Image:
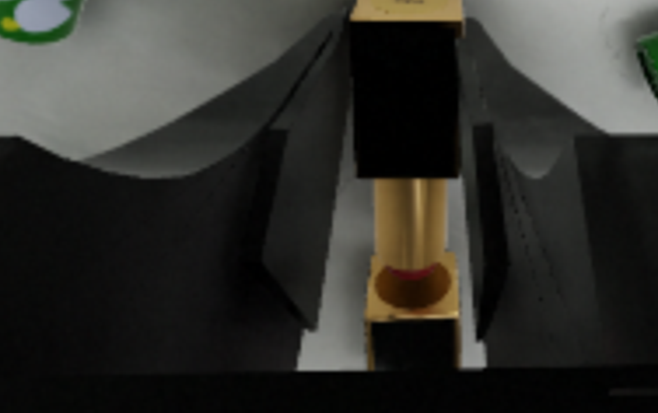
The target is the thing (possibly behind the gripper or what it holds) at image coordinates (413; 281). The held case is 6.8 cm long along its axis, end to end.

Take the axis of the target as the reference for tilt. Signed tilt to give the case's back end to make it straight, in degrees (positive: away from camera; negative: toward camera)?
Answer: +2°

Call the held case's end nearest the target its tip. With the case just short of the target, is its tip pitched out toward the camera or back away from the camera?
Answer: Back away from the camera

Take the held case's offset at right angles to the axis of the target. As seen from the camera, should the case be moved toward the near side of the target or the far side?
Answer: far

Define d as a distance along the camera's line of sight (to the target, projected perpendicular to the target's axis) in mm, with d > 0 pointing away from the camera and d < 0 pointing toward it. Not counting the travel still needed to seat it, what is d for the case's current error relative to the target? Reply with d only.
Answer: -3.1
